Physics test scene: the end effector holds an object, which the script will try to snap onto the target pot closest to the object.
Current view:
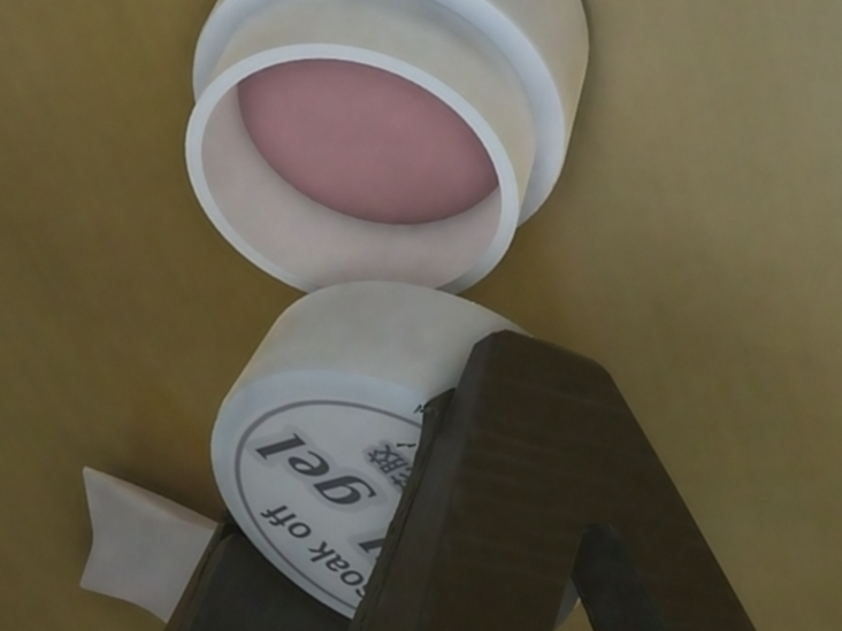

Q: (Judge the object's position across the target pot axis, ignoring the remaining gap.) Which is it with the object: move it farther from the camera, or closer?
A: Move it closer to the camera, 16.6 mm.
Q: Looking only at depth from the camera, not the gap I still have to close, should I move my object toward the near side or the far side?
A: Toward the near side.
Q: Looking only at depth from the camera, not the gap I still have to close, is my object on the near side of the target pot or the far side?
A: It's on the far side.
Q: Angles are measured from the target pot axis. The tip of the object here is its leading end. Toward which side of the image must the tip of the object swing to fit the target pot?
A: Left
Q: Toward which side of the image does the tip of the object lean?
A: Right
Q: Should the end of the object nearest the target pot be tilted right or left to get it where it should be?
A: left
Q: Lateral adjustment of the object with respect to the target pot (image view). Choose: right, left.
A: Left
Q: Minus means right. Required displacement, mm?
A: 13.6 mm
